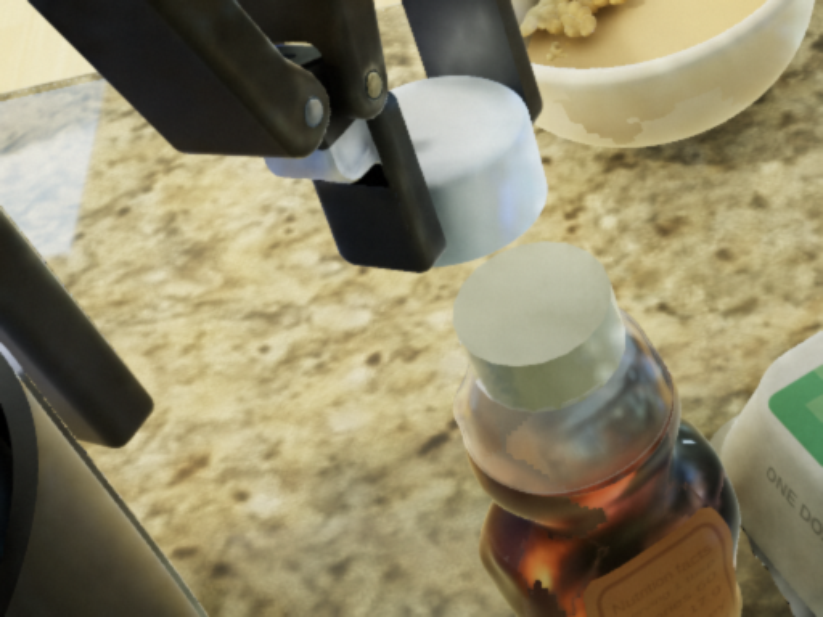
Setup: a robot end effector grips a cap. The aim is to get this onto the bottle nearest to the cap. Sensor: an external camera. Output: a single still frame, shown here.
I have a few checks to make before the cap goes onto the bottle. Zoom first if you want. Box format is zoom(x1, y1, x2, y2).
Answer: zoom(310, 70, 730, 490)
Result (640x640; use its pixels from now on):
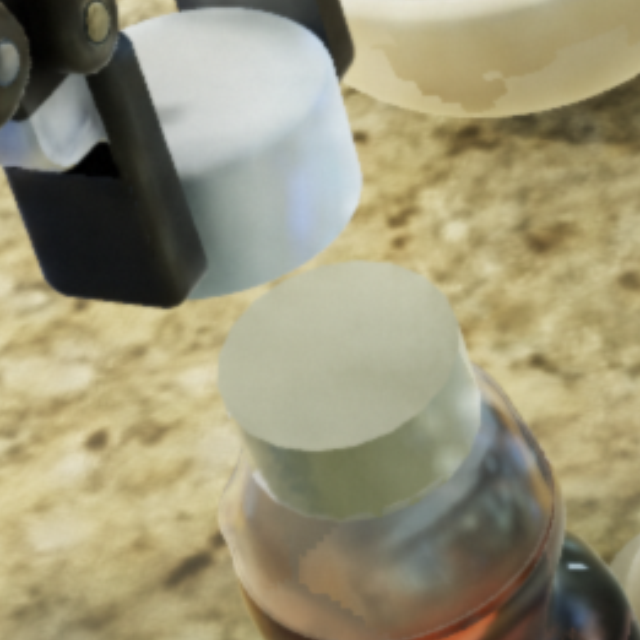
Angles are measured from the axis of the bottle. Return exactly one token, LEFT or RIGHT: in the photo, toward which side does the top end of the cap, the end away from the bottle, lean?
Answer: RIGHT
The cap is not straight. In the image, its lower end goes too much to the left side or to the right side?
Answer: left
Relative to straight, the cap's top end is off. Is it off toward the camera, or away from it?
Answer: away
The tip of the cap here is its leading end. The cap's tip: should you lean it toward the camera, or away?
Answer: away
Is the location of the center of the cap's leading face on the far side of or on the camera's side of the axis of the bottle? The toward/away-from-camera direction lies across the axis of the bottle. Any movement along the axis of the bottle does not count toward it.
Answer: far side
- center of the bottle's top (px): [336, 352]
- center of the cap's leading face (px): [211, 203]
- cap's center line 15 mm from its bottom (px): [189, 113]
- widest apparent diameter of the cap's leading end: 306 px
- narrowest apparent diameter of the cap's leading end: 181 px
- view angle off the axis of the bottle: 43.1°
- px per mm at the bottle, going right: 7.0
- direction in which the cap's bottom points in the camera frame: [0.20, 0.75, 0.63]
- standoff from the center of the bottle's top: 33.0 mm
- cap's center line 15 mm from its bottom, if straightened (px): [180, 125]
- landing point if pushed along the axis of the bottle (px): [271, 361]
